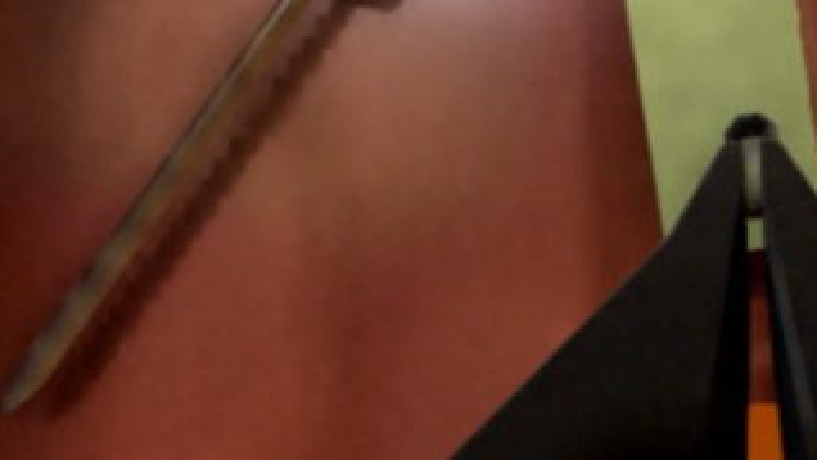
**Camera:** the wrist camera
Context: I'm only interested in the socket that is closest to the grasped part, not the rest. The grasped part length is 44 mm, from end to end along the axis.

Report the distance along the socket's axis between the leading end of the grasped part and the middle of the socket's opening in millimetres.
0.7 mm
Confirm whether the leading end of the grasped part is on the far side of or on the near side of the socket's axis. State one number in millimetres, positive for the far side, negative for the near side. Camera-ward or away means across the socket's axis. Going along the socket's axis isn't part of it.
2.9
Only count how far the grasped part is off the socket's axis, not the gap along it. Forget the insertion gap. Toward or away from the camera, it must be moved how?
Toward the camera
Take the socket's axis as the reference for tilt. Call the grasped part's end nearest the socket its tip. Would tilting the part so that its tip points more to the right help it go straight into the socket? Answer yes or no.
no
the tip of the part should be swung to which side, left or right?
left
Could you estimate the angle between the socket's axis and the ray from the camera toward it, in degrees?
16 deg
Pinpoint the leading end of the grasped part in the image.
(753, 156)
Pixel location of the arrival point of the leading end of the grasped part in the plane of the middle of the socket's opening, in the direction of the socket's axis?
(752, 155)
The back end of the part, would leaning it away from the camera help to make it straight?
Yes
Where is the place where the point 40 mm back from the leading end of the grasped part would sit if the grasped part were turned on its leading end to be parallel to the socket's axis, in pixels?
(778, 234)
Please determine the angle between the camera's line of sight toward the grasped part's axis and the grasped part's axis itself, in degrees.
10 deg
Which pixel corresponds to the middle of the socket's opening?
(751, 140)
